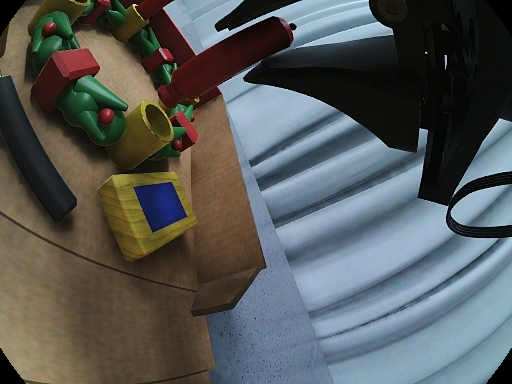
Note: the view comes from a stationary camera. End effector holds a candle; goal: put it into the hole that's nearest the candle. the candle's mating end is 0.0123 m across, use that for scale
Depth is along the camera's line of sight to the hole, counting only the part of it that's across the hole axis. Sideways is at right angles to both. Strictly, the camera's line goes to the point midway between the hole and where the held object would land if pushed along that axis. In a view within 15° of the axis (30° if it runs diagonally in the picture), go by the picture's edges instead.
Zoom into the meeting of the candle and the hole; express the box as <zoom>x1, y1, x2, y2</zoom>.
<zoom>100, 20, 270, 190</zoom>
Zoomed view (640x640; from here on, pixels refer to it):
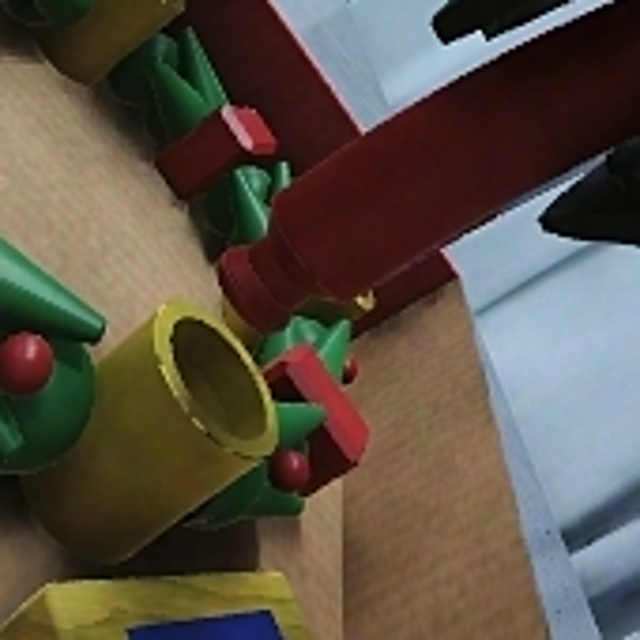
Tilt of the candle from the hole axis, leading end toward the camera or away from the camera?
Toward
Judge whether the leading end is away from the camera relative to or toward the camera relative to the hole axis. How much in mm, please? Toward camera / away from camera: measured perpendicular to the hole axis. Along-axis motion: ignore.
Toward, 1.4 mm
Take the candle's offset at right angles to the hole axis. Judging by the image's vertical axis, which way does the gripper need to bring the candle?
Down
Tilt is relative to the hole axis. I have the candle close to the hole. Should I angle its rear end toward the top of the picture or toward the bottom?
Bottom
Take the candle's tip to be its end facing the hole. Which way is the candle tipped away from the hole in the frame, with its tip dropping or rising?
dropping
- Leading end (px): x=243, y=299
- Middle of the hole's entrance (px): x=220, y=377
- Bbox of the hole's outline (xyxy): [170, 317, 266, 440]
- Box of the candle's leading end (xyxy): [211, 259, 274, 340]
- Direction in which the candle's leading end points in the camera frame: [-0.87, 0.47, 0.17]
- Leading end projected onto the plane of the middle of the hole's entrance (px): x=188, y=340
